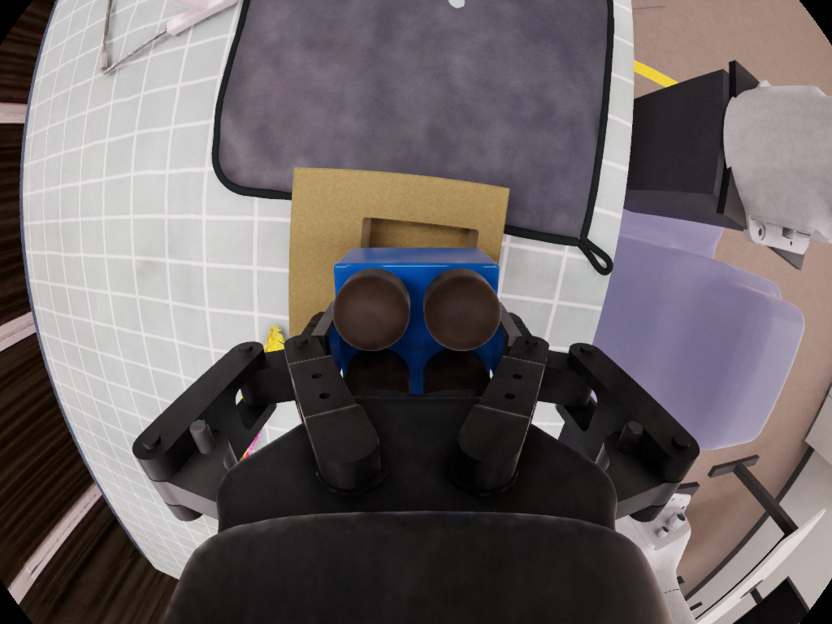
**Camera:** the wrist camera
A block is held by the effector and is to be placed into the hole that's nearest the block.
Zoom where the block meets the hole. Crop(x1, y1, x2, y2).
crop(280, 150, 560, 430)
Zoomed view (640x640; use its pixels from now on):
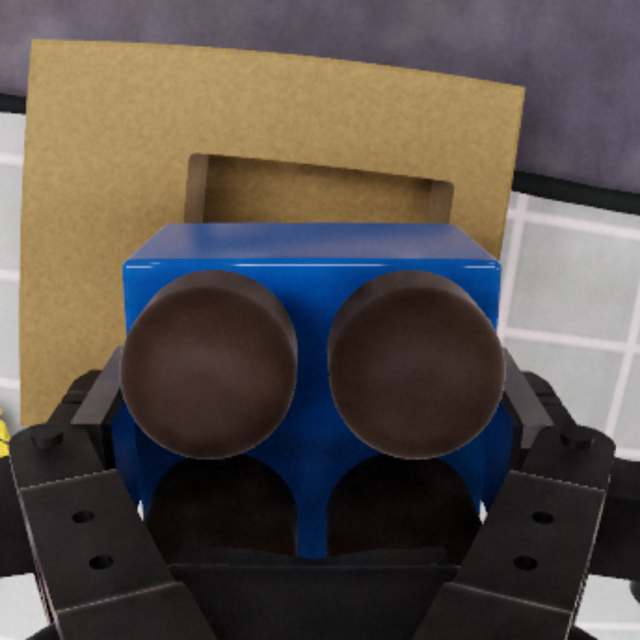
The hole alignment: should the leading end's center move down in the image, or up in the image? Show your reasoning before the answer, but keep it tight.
Leading end at [310, 363], hole at [307, 295]
Gap along the axis ≈ 26.5 mm
Pushed straight in, it lands at [311, 330]
Its miss has a component of 35.0 px down in the image
Scale that way ≈ 3.93 px/mm
Offset = 35.0 / 3.93 = 8.9 mm
Final answer: Up
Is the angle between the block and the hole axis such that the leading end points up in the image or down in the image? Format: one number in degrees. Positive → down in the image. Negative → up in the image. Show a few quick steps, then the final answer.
Leading end at [310, 363]
50 mm back along its center line: [312, 469]
If it were straight, that would be at [308, 465]
The difference has a component of 4.0 px down in the image
At about 5.76 px/mm, that's 4.0 / 5.76 = 0.7 mm
Its tail end leans asin(0.7 / 50) = 1° that way, so its leading end points up in the image
Final answer: -1
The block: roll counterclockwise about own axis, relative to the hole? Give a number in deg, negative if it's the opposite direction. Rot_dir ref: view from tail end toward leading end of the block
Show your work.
Across its leading end, its midline runs from [169, 364] to [451, 364]
Matched to the hole, that would run from [169, 349] to [450, 378]
So it's rolled about 6° counterclockwise
Final answer: +6
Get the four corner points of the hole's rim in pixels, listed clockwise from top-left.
[189, 152], [455, 182], [416, 428], [171, 402]
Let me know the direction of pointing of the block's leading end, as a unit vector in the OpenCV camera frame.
[-0.01, -0.34, 0.94]
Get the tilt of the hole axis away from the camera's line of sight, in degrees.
13°
